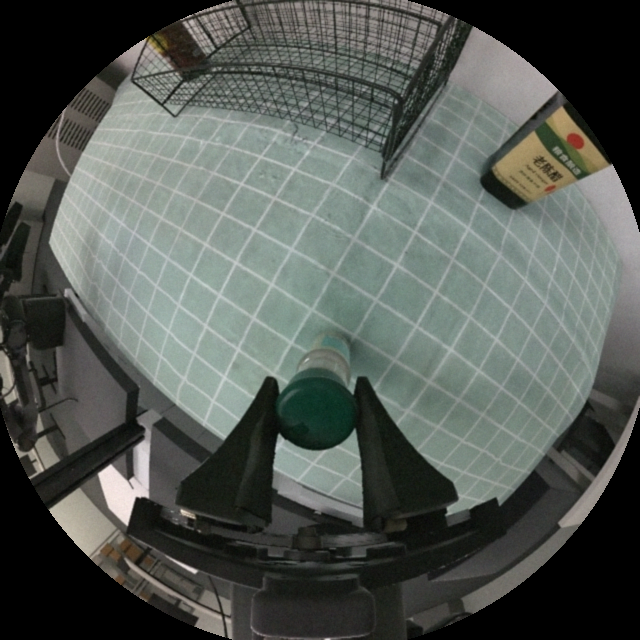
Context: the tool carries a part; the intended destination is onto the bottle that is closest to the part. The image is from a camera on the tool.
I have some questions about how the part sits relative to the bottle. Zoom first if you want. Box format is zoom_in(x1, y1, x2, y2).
zoom_in(250, 330, 360, 440)
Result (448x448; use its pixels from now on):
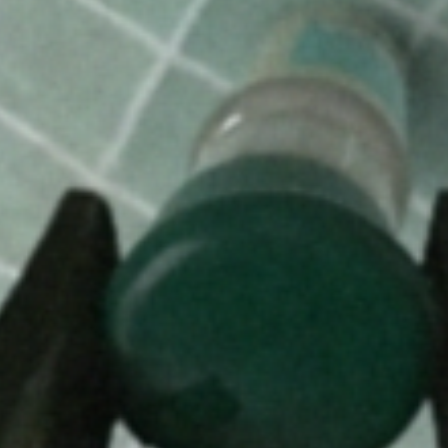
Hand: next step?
Swing the part's rear end 5° left, pivoting on its leading end. Then push it straight on.
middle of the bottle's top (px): (279,248)
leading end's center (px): (271,275)
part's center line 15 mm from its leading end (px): (266,330)
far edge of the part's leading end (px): (239,381)
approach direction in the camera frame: [0.11, -0.10, 0.99]
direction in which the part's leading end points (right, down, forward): [0.02, -0.09, 1.00]
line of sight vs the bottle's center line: 25°
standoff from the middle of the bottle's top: 8.9 mm
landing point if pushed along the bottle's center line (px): (279,248)
